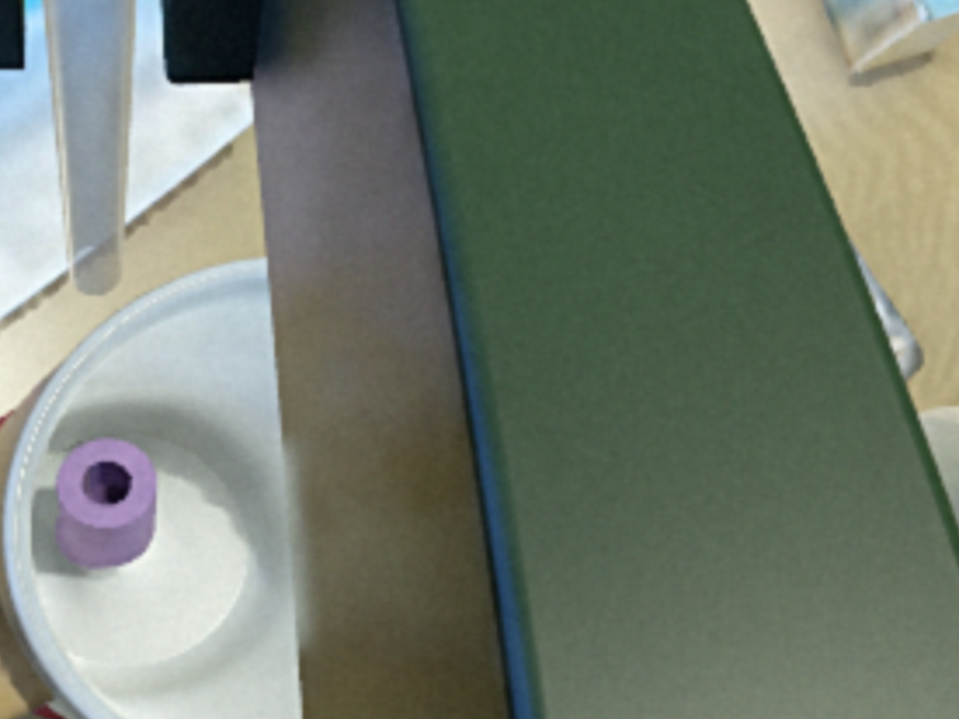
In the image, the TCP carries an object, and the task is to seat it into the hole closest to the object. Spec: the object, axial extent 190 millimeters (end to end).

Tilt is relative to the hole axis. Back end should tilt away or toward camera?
away
